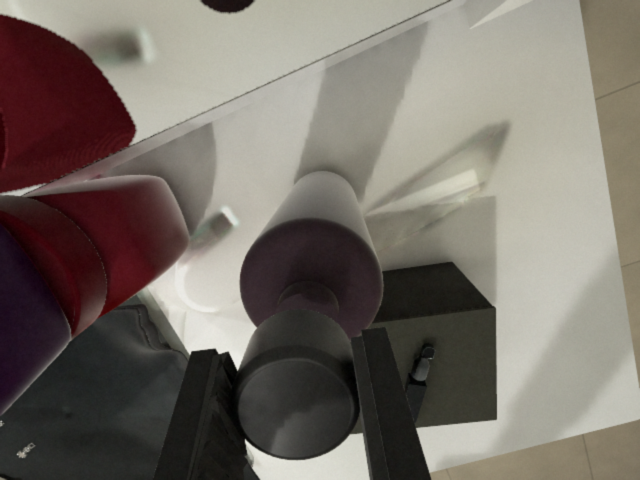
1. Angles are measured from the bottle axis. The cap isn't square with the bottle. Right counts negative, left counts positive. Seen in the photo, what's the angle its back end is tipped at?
-2°
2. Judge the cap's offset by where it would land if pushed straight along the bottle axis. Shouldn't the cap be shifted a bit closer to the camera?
No
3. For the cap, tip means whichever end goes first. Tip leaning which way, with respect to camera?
Away from the camera.
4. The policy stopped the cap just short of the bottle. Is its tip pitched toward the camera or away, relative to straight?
Its tip is pitched away from the camera.
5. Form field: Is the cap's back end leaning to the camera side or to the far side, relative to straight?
The back end leans 5° to the camera side.
